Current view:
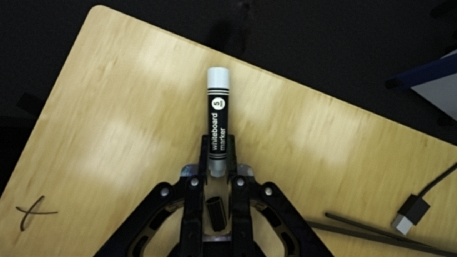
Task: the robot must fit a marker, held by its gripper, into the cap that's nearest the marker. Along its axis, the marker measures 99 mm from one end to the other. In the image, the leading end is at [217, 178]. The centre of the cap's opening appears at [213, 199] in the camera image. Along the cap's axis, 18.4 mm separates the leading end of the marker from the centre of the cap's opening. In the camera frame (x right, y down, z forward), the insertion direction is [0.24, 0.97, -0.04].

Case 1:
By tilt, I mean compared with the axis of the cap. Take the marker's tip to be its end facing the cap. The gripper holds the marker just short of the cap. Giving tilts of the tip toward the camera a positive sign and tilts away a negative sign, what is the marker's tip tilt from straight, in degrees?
-13°
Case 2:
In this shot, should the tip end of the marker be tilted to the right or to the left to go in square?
It should be tilted to the right.
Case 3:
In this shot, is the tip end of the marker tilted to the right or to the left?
It's tilted to the left.
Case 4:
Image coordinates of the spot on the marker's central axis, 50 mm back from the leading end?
[218, 126]
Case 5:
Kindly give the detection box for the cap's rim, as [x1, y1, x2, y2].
[206, 196, 219, 203]
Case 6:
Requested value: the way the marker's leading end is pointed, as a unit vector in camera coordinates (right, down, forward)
[-0.02, 0.99, 0.15]
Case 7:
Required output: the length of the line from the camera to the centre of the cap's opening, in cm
16.4 cm
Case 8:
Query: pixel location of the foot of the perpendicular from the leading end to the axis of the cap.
[208, 180]
